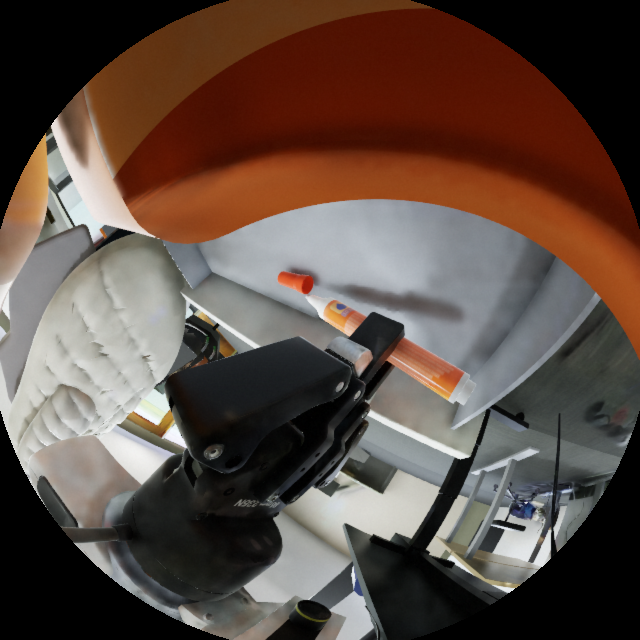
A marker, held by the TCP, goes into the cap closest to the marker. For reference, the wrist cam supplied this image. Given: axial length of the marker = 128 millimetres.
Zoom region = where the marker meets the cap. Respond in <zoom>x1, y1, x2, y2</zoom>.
<zoom>260, 230, 360, 330</zoom>
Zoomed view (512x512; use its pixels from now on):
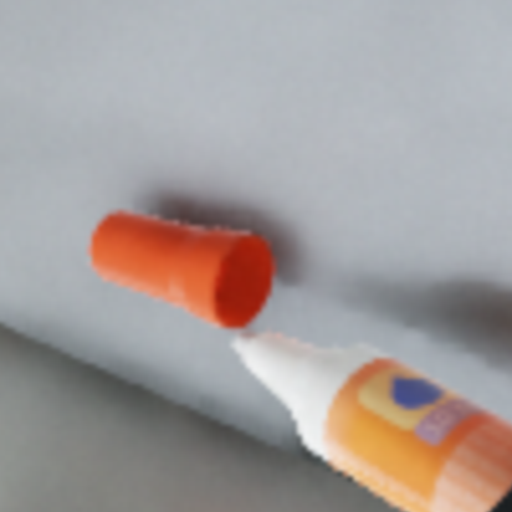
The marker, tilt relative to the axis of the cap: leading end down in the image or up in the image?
up
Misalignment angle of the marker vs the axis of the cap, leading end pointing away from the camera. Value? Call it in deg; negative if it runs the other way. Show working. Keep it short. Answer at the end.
If it were straight, the marker would be seen about 54° from end-on
It's seen about 43° from end-on
Its rear end leans 54 - 43 = 11° toward the camera, so its leading end points away from the camera
Answer: 11
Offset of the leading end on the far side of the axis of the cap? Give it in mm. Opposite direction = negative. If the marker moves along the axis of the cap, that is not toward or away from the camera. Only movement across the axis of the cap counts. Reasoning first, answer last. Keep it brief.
Leading end at (240, 339), cap at (243, 282)
Gap along the axis ≈ 0.9 mm
Pushed straight in, it lands at (235, 337)
Its miss has a component of 8.5 px away from the camera
Scale that way ≈ 4.04 px/mm
Offset = 8.5 / 4.04 = 2.1 mm
Answer: 2.1
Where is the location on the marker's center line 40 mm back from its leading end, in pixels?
(431, 451)
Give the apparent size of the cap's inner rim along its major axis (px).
87 px
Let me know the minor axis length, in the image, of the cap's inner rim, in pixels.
52 px
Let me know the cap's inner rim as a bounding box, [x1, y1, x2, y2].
[215, 239, 270, 324]
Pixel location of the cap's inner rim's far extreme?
(267, 290)
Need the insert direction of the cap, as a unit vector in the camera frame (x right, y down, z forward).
[-0.80, -0.31, 0.51]
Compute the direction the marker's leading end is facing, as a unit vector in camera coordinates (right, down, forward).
[-0.63, -0.42, 0.65]
